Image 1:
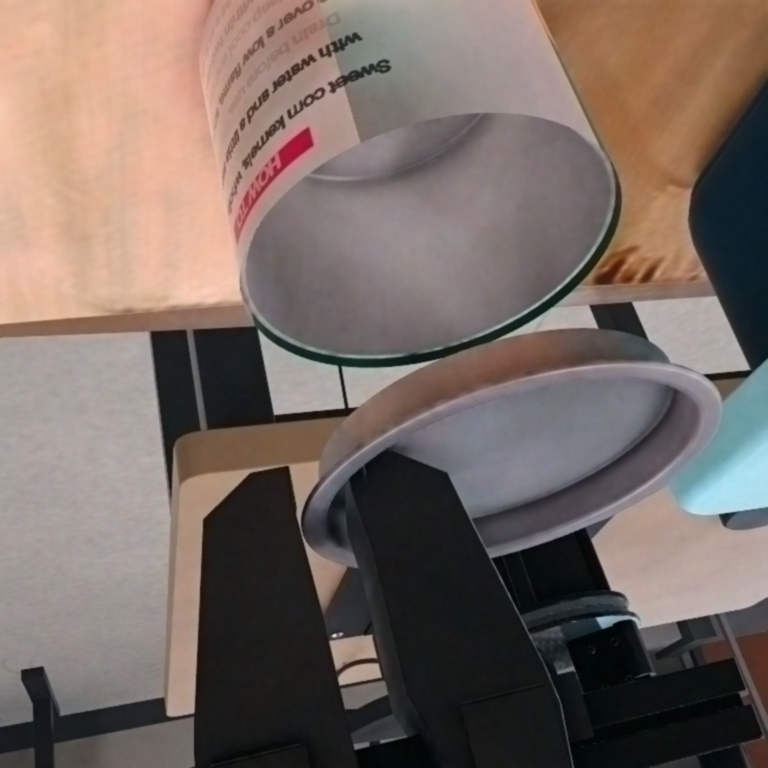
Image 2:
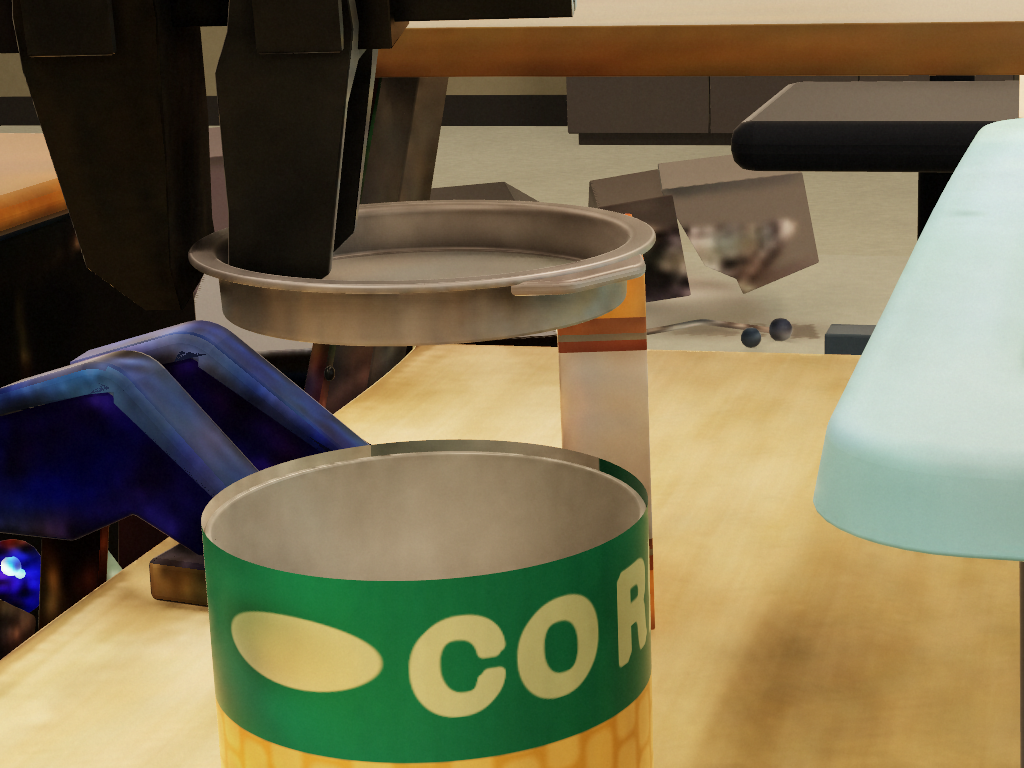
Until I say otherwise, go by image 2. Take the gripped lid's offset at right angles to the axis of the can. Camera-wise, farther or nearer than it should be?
Nearer
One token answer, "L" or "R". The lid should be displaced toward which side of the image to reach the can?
L
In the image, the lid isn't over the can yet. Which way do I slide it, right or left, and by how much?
Left, 1 mm
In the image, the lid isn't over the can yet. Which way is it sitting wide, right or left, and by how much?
Right, 1 mm
